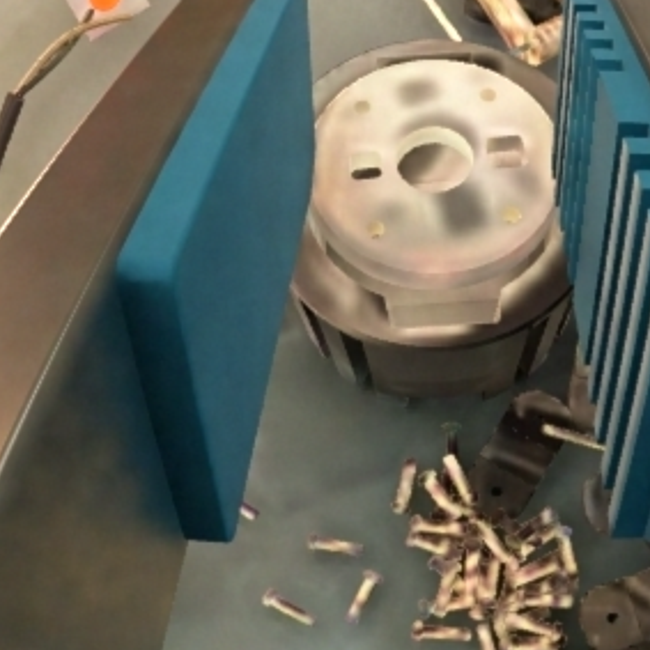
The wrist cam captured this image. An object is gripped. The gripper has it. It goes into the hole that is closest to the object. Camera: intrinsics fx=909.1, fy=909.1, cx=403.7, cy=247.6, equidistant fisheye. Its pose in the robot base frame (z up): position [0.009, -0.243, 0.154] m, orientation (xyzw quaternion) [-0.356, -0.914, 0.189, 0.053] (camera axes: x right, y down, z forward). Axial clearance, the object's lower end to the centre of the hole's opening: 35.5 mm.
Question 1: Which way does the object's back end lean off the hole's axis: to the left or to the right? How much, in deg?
1° right
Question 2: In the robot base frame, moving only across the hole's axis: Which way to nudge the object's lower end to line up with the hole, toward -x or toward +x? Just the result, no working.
-x
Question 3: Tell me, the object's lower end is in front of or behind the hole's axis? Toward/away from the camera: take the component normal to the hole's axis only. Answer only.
in front
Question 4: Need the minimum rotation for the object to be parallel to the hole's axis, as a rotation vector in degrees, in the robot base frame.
[-4, 4, 0]
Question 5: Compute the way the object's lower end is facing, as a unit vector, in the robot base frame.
[0.07, 0.06, -1.00]
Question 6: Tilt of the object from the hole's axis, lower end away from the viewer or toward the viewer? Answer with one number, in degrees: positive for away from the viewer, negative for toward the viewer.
-5
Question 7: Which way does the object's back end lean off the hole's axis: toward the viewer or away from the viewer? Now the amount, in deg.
5° away
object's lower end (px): x=434, y=174
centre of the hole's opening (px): x=433, y=180
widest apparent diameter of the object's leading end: 255 px
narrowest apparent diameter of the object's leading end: 215 px
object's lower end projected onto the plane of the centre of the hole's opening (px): x=435, y=293
